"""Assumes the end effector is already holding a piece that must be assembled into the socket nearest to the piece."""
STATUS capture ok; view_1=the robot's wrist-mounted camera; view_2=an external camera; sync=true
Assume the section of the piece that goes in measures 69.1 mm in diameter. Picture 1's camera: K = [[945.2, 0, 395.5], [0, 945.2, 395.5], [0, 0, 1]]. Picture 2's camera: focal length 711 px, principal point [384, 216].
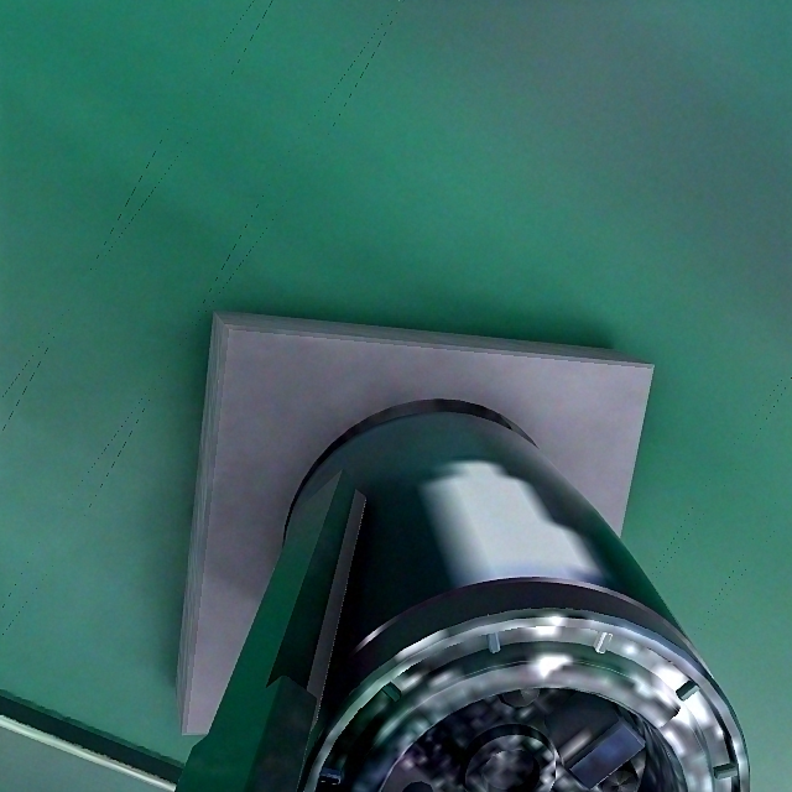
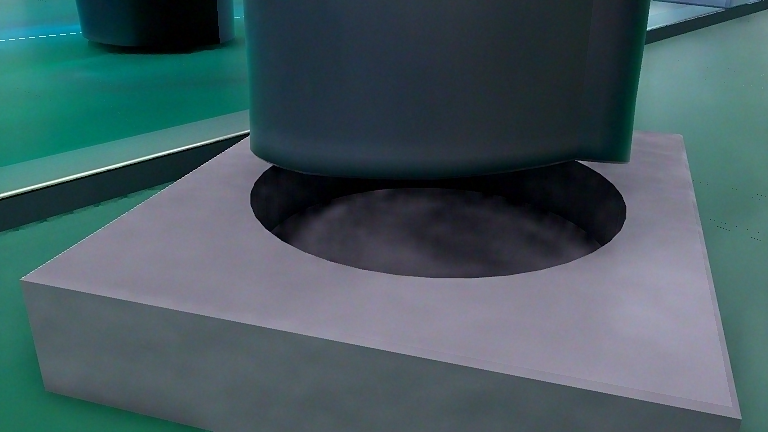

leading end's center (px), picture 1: [433, 552]
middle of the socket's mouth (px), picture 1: [427, 541]
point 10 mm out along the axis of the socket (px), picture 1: [441, 557]
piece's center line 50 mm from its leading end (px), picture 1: [473, 668]
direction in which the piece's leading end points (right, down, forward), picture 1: [-0.11, -0.26, 0.96]
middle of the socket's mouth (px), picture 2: [435, 188]
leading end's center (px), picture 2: [436, 155]
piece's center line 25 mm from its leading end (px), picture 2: [441, 17]
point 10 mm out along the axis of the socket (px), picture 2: [437, 138]
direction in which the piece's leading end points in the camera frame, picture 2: [-0.02, 0.97, 0.24]
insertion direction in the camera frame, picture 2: [-0.01, 0.91, 0.41]
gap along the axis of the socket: 0.007 m
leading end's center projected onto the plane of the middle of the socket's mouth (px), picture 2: [434, 187]
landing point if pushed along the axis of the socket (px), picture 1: [424, 542]
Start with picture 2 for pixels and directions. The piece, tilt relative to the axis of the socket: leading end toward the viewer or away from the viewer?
toward
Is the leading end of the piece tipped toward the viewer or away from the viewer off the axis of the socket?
toward
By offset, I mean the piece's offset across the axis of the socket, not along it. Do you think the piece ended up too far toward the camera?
No
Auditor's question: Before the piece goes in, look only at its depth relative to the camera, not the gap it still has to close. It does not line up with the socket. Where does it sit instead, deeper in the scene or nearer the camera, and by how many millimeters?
Deeper in the scene, 1 mm
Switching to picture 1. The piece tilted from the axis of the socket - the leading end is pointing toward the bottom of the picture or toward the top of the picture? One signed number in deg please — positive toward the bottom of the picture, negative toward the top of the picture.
-1
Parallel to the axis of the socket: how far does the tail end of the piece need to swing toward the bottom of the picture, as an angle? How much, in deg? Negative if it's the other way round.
-1
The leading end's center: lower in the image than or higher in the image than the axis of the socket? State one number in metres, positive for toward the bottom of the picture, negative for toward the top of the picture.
0.000
